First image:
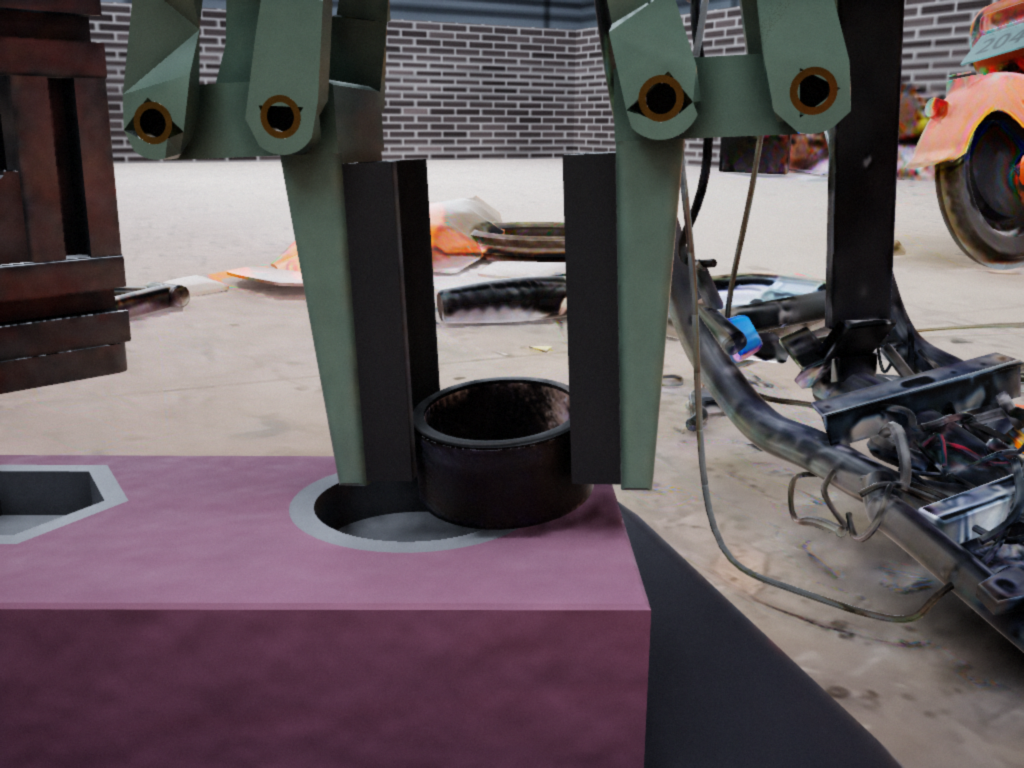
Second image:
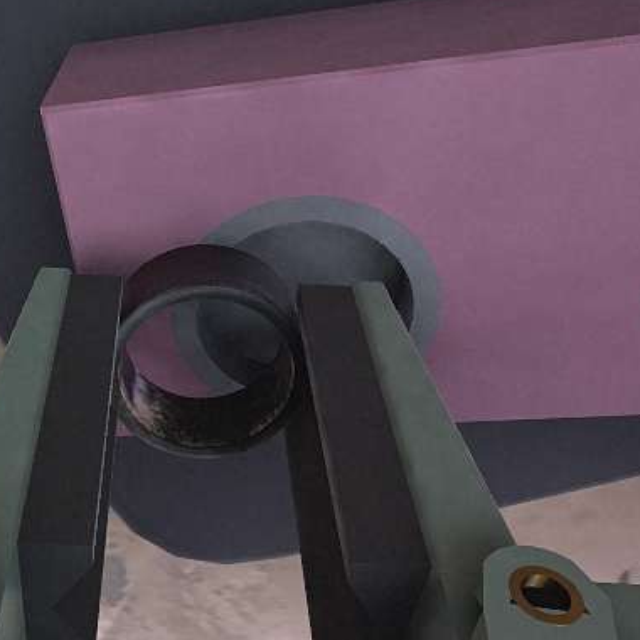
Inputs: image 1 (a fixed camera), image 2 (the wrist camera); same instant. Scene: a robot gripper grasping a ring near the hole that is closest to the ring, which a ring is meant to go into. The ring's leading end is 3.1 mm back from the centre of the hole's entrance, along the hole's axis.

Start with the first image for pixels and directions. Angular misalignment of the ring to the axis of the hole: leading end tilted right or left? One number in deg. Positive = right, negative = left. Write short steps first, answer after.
Leading end at (506, 486)
10 mm back along its center line: (502, 432)
If it were straight, that would be at (506, 429)
The difference has a component of 4.9 px left
At about 6.02 px/mm, that's 4.9 / 6.02 = 0.8 mm
Its tail end leans asin(0.8 / 10) = 5° that way, so its leading end points right
Final answer: +5
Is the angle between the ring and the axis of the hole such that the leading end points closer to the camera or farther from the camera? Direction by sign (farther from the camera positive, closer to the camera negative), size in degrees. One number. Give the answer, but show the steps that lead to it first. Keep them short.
Leading end at (506, 486)
10 mm back along its center line: (502, 432)
If it were straight, that would be at (506, 429)
The difference has a component of 2.1 px closer to the camera
At about 1.82 px/mm, that's 2.1 / 1.82 = 1.2 mm
Its tail end leans asin(1.2 / 10) = 7° that way, so its leading end points farther from the camera
Final answer: +7
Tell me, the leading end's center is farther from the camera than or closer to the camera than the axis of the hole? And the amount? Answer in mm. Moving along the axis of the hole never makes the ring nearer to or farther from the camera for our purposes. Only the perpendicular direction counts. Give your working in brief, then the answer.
The first image: leading end at (506, 486), hole at (414, 501)
The second image: leading end at (202, 330), hole at (302, 316)
Let g be the gap along the axis, d the offset away from the first image's camera, and s the offset to the right in the first image
s ≈ 15.6 mm
In the first image it looks 2.1 mm out along the axis: 0.93 g + 0.36 d - 0.02 s = 2.1
In the second image it looks 0.5 mm out along the axis: 0.57 g + 0.82 d - 0.01 s = 0.5
Solving: g = 3.1 mm, d = -1.4 mm
Final answer: 1.4 mm closer
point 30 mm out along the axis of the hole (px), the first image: (411, 328)
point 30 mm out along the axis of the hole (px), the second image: (316, 447)
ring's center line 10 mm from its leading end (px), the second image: (204, 362)
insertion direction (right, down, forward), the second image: [0.12, -0.60, 0.79]
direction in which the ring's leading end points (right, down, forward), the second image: [0.06, -0.50, 0.87]
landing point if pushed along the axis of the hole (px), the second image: (203, 319)
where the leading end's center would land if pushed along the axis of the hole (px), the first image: (506, 503)
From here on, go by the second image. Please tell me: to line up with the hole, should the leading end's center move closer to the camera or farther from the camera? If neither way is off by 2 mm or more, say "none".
none
